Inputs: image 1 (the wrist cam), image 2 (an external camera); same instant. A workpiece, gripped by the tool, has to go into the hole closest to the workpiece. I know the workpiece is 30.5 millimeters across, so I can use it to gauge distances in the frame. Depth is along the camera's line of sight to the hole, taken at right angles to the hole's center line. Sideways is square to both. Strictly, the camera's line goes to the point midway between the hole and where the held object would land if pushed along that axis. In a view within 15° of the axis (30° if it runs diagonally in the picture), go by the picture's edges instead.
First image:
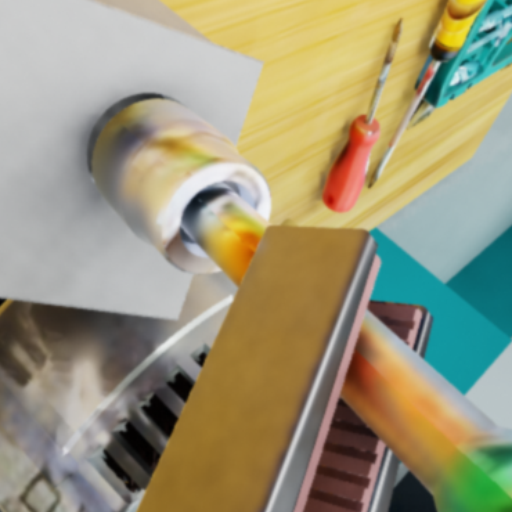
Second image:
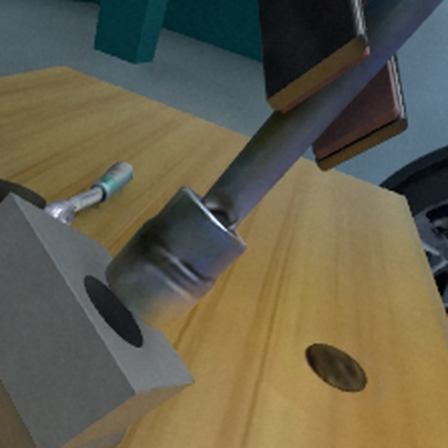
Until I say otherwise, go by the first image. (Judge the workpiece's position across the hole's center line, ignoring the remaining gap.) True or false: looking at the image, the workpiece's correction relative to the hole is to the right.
True
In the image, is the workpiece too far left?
Yes
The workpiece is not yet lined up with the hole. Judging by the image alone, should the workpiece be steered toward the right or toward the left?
Toward the right
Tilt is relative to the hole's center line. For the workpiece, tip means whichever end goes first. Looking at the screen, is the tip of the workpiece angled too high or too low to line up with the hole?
Too high
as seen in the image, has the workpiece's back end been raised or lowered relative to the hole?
it's been lowered.
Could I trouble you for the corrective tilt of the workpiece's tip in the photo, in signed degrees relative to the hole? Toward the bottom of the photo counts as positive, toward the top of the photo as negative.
+7.2°
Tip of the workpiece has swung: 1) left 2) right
1
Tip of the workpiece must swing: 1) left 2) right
2
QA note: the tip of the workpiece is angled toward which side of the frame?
Left
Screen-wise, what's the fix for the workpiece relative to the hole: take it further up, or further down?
Take it further down on the screen.
